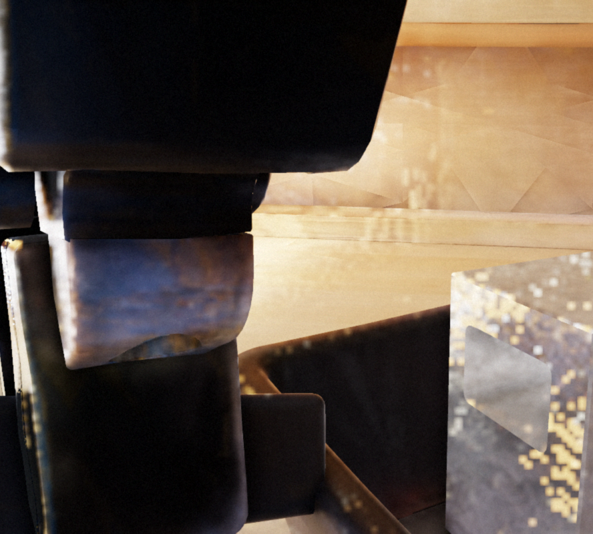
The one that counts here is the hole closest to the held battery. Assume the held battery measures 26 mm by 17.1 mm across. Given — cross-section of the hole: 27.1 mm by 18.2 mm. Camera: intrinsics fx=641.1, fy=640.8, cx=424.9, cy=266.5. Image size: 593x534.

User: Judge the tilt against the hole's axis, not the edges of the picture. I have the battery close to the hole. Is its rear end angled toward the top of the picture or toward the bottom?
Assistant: Top
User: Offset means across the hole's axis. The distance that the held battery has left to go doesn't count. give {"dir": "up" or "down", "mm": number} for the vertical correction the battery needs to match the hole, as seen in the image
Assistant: {"dir": "up", "mm": 1.0}
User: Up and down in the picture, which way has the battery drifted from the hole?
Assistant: Down
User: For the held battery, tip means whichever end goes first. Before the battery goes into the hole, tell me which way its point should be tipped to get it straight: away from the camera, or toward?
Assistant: Toward
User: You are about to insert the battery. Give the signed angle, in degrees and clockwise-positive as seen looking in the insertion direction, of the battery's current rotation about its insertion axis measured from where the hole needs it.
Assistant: -24.4°
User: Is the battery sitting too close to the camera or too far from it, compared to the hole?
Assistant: Too close
